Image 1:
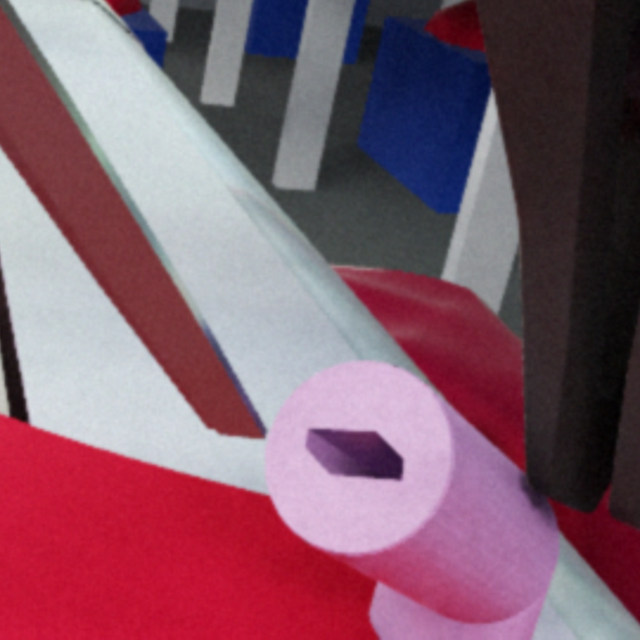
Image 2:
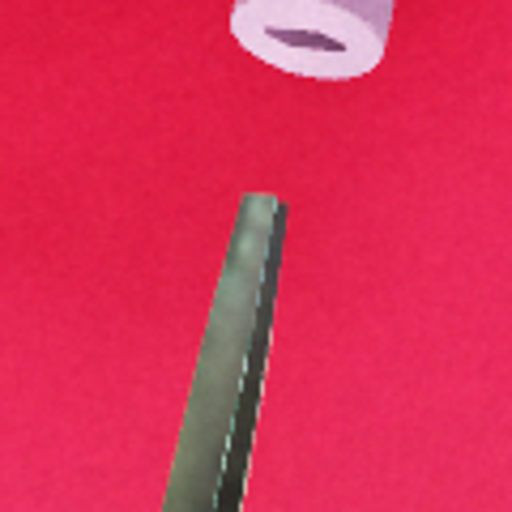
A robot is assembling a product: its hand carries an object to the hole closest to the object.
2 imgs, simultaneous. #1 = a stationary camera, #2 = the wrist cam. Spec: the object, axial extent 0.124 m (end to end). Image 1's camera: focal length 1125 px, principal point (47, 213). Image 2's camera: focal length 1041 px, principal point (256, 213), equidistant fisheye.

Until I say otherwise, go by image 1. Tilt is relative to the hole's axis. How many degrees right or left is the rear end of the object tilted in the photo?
10° right.

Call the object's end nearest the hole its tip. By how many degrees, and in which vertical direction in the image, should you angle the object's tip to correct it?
10° up

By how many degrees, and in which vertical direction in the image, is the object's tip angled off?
10° down

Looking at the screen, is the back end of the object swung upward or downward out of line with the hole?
upward

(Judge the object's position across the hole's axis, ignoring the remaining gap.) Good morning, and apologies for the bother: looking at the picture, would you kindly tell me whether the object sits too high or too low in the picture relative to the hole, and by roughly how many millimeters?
Too low, by 4.3 mm

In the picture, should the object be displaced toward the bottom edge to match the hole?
No

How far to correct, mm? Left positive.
-2.6 mm
